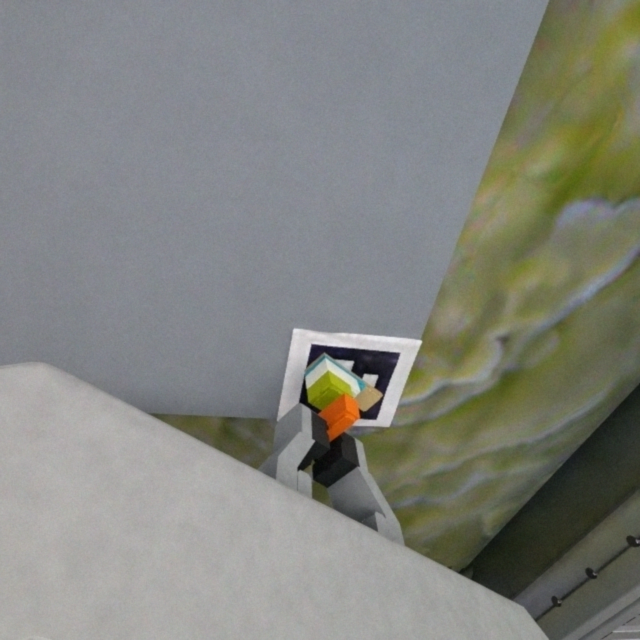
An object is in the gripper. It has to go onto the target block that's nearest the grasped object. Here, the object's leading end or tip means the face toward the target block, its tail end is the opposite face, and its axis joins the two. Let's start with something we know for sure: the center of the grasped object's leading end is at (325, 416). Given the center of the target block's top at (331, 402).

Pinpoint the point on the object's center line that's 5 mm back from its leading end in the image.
(326, 425)
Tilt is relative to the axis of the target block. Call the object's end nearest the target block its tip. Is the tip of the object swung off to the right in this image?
Yes.
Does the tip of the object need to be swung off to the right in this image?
No.
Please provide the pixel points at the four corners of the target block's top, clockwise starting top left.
(311, 405), (331, 387), (352, 400), (332, 417)
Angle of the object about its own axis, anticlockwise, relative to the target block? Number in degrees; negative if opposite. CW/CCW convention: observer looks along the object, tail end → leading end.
1
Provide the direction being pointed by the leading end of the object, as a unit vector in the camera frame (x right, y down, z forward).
[-0.02, -0.51, 0.86]
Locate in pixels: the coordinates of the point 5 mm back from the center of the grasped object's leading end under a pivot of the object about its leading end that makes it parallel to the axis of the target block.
(327, 425)
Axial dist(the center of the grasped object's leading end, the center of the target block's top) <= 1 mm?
no
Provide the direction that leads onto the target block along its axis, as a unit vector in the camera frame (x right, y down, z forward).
[-0.12, -0.48, 0.87]
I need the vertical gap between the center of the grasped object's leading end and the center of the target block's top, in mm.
11
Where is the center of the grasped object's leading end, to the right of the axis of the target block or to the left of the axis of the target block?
left
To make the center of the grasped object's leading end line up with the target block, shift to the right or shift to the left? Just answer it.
right
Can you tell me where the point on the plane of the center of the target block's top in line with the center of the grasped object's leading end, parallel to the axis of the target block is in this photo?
(323, 400)
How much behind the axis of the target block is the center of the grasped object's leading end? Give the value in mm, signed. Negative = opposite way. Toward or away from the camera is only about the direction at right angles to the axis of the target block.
-3
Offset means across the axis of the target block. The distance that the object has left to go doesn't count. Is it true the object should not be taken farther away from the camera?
No
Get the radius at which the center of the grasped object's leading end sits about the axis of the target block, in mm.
5
